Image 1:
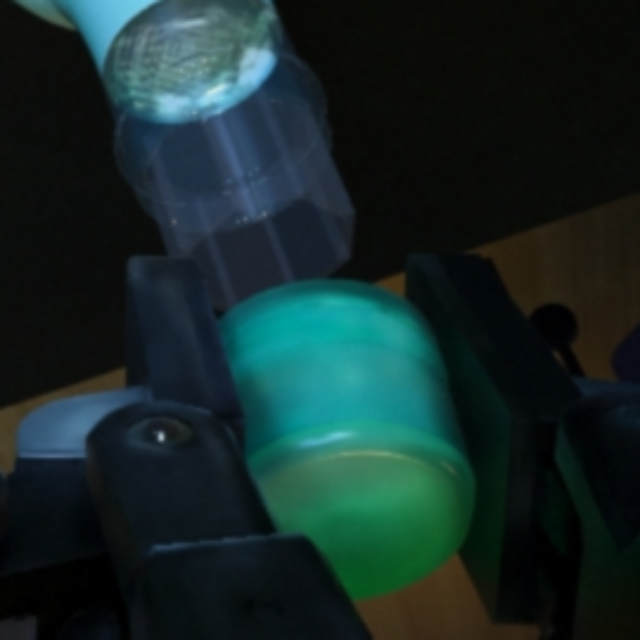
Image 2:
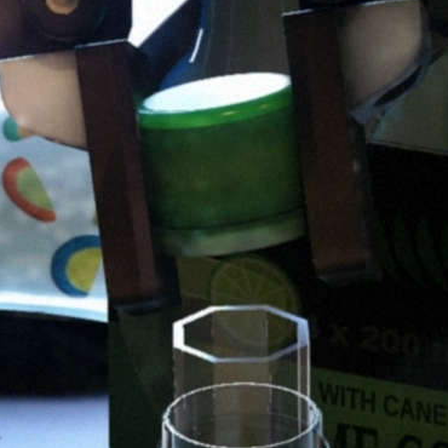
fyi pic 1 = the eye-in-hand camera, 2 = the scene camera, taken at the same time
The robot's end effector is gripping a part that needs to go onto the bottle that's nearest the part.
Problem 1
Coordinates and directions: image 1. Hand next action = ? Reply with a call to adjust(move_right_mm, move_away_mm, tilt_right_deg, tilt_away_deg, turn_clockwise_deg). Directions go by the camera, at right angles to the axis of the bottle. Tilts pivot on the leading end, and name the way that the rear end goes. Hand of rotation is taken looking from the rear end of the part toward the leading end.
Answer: adjust(-0.2, 0.0, 6, 12, 0)
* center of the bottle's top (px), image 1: (266, 253)
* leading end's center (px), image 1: (312, 370)
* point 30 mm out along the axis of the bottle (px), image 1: (355, 489)
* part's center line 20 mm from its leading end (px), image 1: (347, 523)
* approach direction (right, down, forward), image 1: [-0.18, -0.74, 0.65]
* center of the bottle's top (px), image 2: (240, 333)
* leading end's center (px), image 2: (240, 232)
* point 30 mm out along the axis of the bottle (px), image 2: (237, 140)
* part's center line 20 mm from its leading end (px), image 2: (216, 96)
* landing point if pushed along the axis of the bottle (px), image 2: (241, 333)
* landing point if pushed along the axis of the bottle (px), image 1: (268, 253)

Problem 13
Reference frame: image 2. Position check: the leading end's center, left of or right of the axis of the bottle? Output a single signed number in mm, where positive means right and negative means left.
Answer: 0

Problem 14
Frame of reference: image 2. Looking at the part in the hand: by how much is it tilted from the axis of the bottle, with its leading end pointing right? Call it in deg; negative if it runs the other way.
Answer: +9
